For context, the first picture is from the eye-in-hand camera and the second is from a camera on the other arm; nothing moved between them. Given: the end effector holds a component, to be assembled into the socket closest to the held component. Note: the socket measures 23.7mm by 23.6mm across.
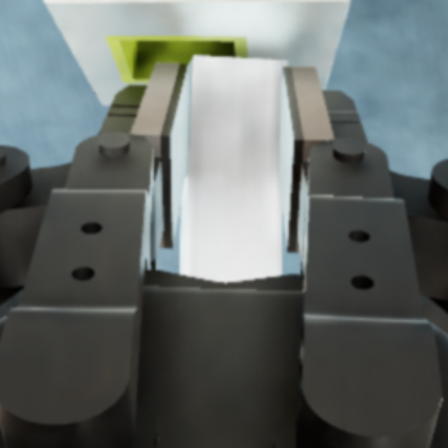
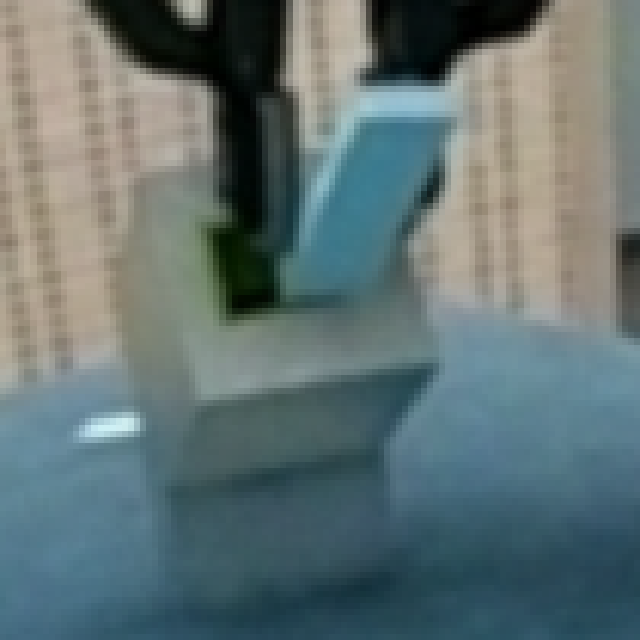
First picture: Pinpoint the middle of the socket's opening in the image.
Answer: (180, 61)
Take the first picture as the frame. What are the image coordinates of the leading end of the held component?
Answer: (234, 67)
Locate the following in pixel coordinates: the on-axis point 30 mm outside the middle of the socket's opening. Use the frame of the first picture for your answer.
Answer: (177, 199)
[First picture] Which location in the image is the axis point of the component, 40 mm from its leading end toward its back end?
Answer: (233, 253)
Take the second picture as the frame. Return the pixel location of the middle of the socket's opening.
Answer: (269, 264)
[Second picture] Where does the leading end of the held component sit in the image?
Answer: (321, 262)
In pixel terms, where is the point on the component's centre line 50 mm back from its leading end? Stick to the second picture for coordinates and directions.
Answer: (378, 152)
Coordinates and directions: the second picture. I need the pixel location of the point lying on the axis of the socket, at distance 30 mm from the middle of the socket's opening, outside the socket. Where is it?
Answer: (297, 200)
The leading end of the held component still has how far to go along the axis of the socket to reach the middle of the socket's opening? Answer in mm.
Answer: 1 mm
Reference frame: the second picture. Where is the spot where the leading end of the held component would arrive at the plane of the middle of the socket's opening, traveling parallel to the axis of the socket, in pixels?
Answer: (321, 264)
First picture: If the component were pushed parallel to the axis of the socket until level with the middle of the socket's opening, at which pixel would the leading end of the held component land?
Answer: (234, 64)
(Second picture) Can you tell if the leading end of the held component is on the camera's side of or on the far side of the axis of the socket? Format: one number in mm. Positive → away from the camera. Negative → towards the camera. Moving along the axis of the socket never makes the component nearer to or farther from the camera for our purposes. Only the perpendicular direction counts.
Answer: 5
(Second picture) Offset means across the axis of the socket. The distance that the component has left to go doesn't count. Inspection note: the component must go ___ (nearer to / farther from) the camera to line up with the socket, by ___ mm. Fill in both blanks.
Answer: Nearer to, 5 mm
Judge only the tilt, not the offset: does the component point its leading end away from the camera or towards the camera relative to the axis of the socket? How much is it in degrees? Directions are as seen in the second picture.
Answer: towards, 0.6°
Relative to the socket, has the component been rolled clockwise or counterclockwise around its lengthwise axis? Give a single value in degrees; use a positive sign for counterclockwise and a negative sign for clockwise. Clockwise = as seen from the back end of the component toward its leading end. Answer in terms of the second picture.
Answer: -9.4
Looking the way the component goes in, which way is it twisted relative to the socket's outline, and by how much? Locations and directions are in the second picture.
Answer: Clockwise, 9.4°
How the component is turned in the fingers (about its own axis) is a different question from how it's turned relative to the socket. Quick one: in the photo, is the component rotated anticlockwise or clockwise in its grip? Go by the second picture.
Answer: It's rotated clockwise in its grip.
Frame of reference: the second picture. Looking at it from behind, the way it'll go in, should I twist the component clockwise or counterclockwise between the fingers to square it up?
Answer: counterclockwise
